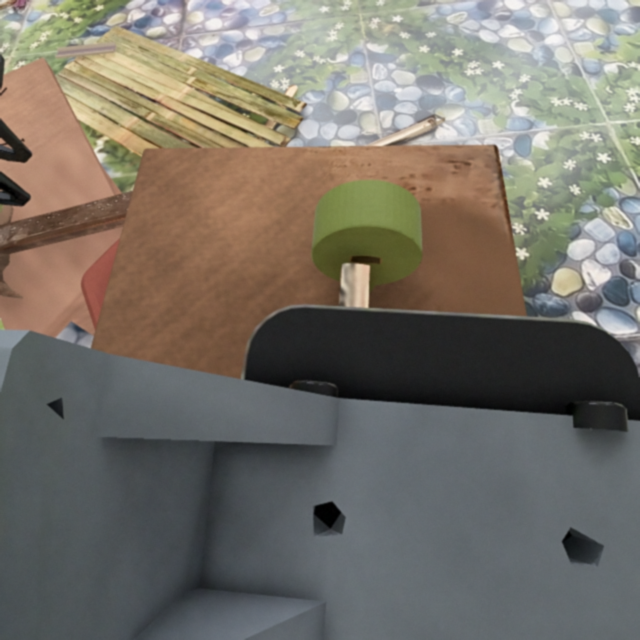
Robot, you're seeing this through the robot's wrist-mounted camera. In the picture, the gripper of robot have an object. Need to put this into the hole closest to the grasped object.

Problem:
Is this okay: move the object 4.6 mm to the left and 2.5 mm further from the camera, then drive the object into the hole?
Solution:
No. That move goes the wrong way. Move the object 4.6 mm to the right and 2.5 mm further from the camera. Then push it straight in.
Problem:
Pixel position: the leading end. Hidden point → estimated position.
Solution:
(355, 266)
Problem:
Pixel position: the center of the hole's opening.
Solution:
(366, 259)
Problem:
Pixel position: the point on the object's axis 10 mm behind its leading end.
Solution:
(354, 285)
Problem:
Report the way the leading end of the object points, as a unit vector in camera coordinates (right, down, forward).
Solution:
[0.07, -0.91, 0.40]
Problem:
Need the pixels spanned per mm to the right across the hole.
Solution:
2.2
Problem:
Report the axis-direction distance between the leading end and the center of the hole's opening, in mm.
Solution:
5.4
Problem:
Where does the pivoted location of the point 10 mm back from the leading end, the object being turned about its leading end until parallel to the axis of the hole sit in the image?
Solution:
(354, 285)
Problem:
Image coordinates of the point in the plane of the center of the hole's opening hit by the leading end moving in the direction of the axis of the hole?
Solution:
(356, 256)
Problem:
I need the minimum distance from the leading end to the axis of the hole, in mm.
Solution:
5.2
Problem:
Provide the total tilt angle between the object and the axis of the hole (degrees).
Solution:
0.6
